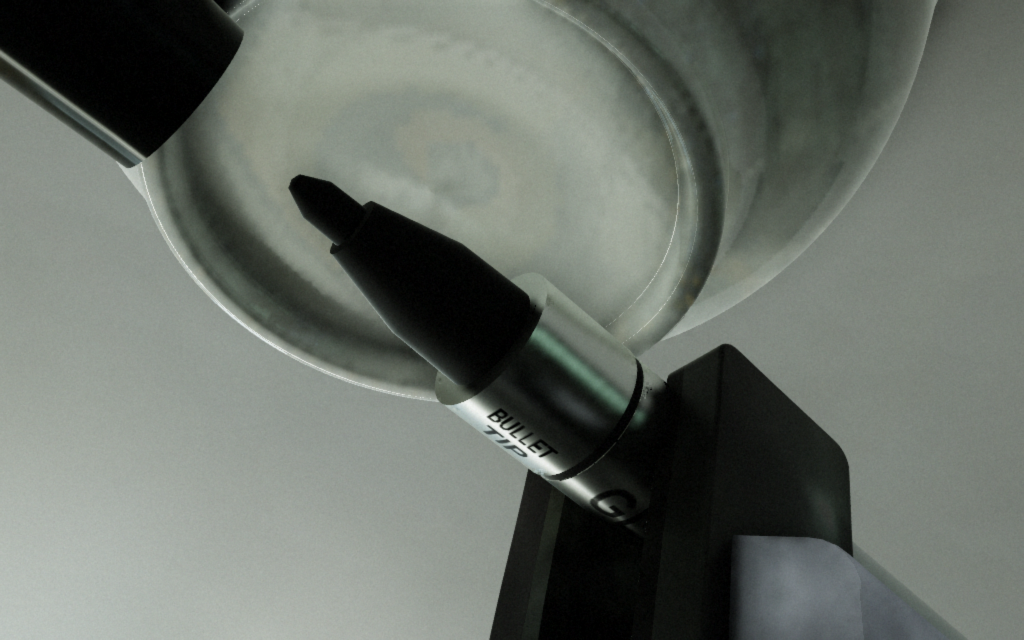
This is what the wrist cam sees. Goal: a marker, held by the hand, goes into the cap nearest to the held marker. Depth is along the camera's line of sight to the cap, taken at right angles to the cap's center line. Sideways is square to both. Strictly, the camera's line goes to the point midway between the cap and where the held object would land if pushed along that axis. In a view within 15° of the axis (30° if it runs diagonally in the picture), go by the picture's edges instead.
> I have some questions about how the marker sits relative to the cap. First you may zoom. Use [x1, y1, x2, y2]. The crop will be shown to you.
[60, 0, 550, 490]
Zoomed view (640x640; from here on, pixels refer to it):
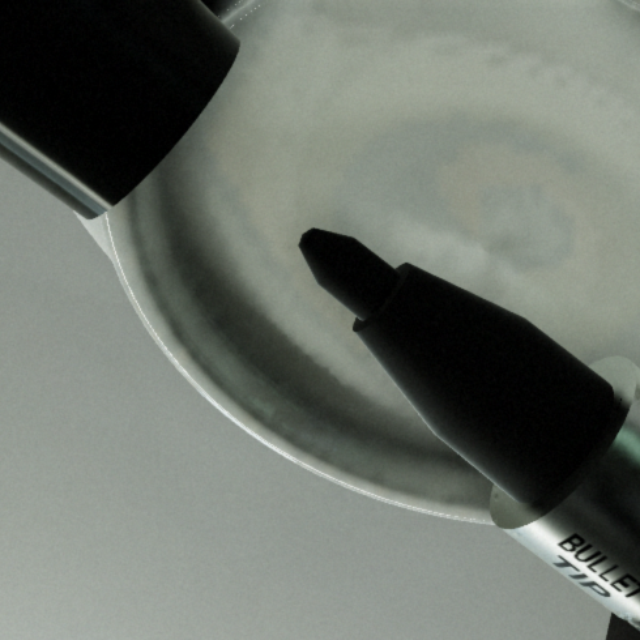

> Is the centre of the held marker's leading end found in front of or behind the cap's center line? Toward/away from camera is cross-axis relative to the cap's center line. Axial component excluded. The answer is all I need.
In front

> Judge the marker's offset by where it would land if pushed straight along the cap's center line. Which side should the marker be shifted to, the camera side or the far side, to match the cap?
The far side, 4 mm.

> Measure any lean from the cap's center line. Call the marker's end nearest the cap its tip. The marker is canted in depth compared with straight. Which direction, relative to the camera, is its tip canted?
Away from the camera

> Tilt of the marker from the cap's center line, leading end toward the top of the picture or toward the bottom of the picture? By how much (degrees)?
1 degree down

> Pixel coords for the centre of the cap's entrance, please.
(160, 127)

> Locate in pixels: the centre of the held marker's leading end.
(302, 234)

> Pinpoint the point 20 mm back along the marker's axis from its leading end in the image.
(522, 410)

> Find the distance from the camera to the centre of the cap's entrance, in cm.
10.0 cm

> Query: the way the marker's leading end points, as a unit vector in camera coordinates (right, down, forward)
[-0.71, -0.58, -0.39]

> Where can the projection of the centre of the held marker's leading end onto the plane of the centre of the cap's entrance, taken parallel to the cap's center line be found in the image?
(174, 128)

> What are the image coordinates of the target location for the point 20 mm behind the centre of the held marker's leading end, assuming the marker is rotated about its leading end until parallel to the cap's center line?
(509, 405)

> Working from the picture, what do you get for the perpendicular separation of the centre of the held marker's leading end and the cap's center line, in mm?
4
